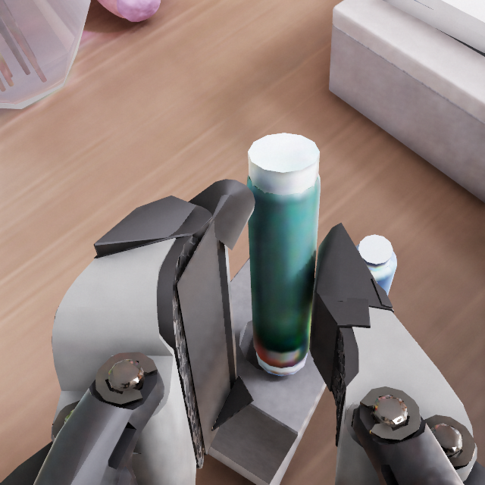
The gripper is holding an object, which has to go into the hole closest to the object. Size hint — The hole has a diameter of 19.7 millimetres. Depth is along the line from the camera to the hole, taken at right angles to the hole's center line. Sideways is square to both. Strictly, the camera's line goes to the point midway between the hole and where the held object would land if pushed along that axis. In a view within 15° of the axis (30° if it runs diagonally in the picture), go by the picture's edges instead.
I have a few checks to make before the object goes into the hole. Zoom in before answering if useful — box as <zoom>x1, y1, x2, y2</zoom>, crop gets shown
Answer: <zoom>160, 210, 410, 460</zoom>
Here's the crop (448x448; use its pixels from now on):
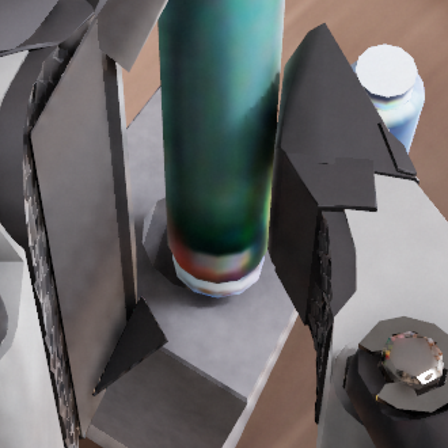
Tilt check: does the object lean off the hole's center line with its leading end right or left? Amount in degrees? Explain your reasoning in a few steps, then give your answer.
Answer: Leading end at (218, 259)
50 mm back along its center line: (220, 13)
If it were straight, that would be at (308, 44)
The difference has a component of 93.4 px left
At about 8.23 px/mm, that's 93.4 / 8.23 = 11.3 mm
Its back end leans asin(11.3 / 50) = 13° that way, so its leading end points right
So: right, 13 degrees
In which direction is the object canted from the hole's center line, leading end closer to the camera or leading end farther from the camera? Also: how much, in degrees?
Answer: closer, 1 degree
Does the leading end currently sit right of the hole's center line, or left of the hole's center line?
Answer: right
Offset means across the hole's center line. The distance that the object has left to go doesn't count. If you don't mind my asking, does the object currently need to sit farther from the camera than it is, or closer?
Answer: farther
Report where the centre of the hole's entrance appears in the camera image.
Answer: (201, 239)
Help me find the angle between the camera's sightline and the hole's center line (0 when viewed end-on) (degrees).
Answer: 34 degrees
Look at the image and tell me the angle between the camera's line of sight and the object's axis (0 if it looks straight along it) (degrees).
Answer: 36 degrees
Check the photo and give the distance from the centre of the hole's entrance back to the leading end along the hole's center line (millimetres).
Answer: 3.2 mm
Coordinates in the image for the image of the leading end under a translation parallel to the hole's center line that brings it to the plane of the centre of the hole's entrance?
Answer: (213, 269)
